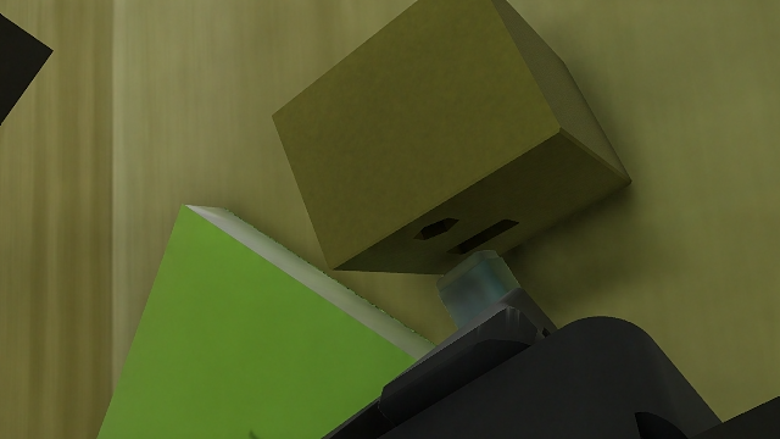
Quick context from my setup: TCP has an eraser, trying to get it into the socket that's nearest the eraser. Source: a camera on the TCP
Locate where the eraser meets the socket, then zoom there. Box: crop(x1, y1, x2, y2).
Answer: crop(330, 140, 560, 370)
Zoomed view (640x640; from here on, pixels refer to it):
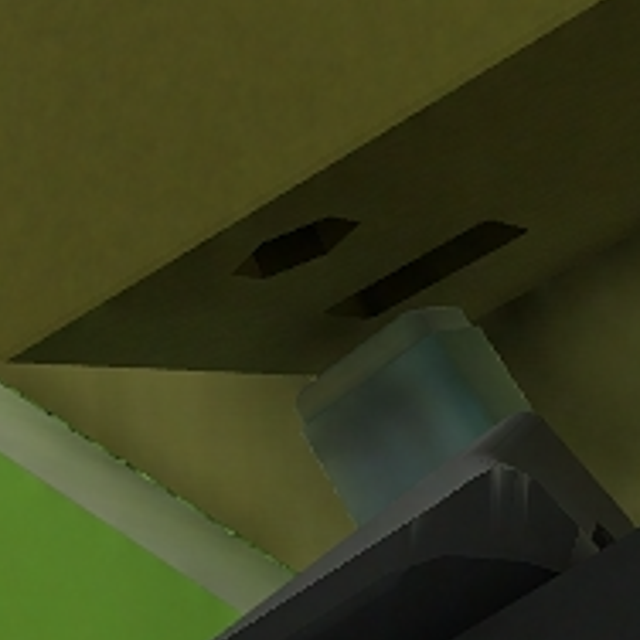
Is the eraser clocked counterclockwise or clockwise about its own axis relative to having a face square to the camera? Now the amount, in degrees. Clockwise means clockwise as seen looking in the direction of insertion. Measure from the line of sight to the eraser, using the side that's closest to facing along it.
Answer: 26 degrees counterclockwise
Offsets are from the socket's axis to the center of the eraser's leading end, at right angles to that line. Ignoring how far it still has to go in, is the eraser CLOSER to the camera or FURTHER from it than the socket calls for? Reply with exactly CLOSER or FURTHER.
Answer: FURTHER
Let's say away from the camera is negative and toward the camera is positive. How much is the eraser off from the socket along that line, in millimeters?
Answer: -4.2 mm
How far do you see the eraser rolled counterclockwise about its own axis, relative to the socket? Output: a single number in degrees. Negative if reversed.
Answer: 6
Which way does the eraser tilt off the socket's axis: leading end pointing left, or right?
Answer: left
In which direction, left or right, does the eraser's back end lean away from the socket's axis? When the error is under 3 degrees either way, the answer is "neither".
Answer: right
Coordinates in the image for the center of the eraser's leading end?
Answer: (372, 349)
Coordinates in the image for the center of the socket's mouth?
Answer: (425, 271)
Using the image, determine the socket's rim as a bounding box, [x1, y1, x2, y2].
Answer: [318, 218, 531, 319]
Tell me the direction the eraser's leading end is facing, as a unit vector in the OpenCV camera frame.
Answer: [-0.48, -0.82, 0.32]
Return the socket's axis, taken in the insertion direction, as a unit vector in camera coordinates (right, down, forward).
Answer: [-0.37, -0.87, 0.32]
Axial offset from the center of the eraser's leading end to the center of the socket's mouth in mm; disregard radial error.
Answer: 3.4 mm
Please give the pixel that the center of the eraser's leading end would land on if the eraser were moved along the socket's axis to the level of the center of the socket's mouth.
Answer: (356, 315)
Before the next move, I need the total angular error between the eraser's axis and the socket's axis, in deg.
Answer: 7
